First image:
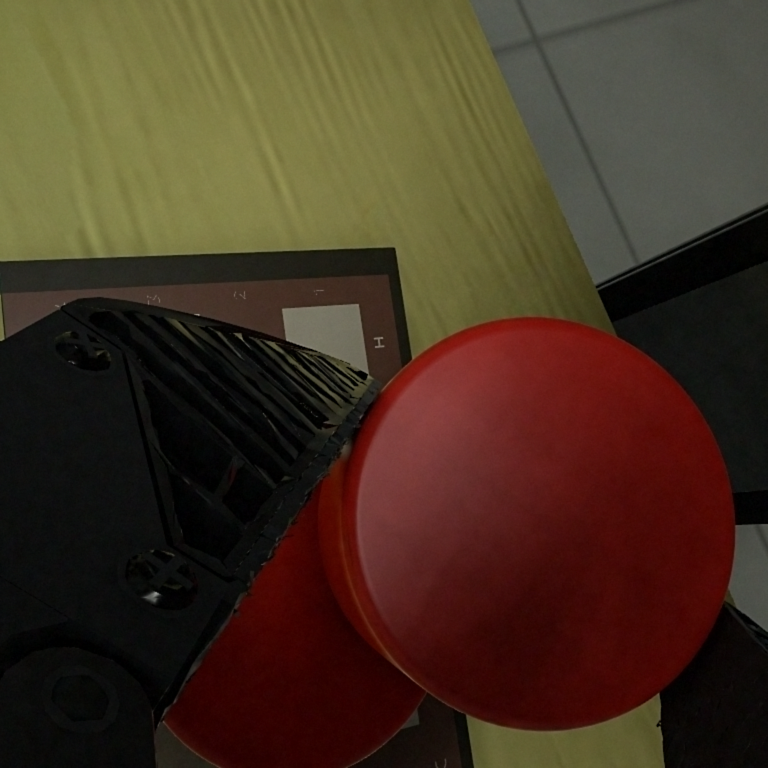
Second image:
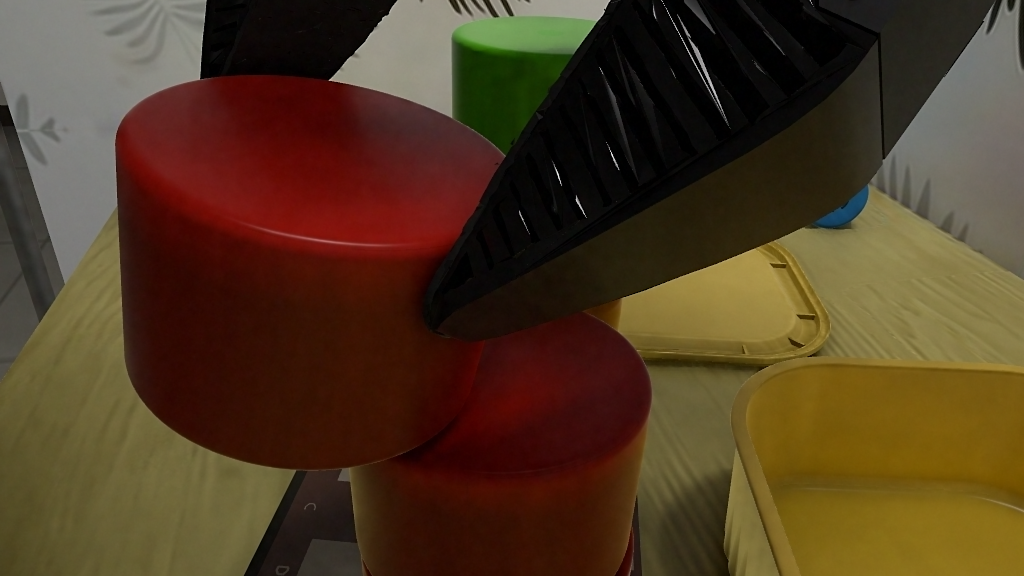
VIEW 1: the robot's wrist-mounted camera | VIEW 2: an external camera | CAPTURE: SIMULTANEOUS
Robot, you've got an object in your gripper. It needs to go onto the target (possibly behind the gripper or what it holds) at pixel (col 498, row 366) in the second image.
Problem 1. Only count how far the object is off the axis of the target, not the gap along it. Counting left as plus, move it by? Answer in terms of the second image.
-31.3 mm
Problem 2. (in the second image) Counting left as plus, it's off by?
31.3 mm
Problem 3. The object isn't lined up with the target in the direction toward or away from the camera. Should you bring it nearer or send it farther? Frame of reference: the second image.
Farther
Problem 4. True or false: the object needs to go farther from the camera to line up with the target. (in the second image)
True
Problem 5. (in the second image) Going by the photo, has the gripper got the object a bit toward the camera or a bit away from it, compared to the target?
A bit toward the camera, 1.7 mm.
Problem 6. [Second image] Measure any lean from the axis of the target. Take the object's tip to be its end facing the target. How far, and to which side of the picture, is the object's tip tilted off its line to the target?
11° to the left
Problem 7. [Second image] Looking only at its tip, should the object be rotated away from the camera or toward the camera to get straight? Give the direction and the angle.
Toward the camera, 4°
